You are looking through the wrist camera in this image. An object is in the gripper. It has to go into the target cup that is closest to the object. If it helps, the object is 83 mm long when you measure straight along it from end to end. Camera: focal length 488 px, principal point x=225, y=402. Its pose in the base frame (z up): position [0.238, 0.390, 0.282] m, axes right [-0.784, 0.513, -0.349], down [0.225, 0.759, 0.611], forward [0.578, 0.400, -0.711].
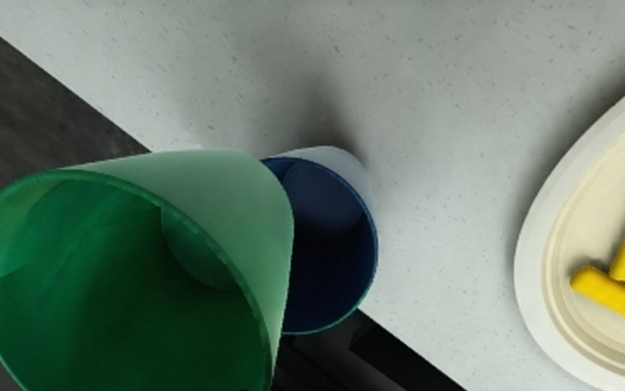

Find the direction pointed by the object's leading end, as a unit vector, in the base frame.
[0.02, -0.01, -1.00]

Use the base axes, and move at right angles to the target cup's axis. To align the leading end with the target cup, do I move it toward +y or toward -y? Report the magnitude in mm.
+y, 27.7 mm

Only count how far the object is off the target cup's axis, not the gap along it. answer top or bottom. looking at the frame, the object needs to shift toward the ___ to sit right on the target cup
bottom

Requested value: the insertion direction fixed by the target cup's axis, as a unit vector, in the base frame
[0.00, 0.00, -1.00]

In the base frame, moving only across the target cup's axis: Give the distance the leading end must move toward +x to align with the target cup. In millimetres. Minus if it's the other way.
0.2

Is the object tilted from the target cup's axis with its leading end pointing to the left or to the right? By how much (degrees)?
Left, 2°
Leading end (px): x=224, y=225
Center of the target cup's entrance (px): x=283, y=256
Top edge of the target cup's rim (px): x=291, y=161
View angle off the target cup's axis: 27°
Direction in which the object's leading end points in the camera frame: [0.32, -0.61, 0.72]
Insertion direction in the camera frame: [0.35, -0.61, 0.71]
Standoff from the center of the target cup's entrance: 33.4 mm
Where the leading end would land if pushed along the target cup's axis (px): x=252, y=196
